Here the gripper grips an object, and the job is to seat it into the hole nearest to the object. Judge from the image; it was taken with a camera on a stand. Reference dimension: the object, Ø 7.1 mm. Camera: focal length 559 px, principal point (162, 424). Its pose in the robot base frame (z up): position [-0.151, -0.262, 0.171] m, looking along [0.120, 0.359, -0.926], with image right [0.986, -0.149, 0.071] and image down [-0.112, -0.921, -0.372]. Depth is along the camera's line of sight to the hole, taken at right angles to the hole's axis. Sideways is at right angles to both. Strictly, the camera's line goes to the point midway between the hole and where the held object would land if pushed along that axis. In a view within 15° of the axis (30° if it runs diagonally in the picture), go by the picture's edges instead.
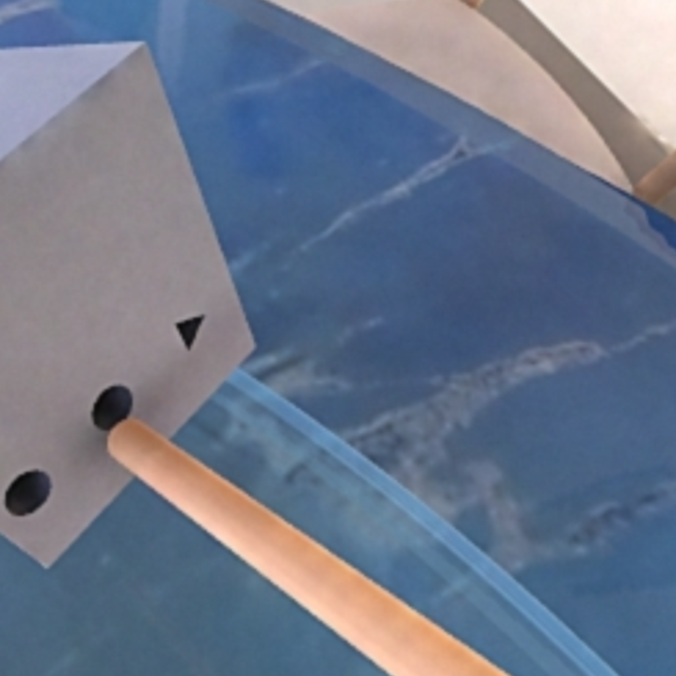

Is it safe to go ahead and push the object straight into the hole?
Not yet. Move the object 2.8 mm up in the image and 3.1 mm towards the camera. Then slide it straight in.
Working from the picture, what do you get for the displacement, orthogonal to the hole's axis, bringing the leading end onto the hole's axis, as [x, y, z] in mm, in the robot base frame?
[0.1, 2.5, 3.4]
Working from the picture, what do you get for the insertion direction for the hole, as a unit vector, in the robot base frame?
[-0.51, 0.71, -0.49]
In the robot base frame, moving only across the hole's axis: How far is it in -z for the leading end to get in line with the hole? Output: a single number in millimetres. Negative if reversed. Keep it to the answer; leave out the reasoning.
-3.4
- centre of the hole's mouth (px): (112, 407)
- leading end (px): (123, 436)
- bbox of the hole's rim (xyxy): [91, 384, 132, 430]
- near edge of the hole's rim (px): (97, 397)
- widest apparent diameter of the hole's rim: 50 px
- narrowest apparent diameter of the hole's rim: 36 px
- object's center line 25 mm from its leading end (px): (235, 518)
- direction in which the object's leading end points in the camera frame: [-0.64, -0.42, 0.64]
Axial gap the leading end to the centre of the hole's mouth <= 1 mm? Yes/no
no
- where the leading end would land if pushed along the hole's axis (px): (113, 429)
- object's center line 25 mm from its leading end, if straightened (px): (236, 516)
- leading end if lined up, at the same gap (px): (122, 414)
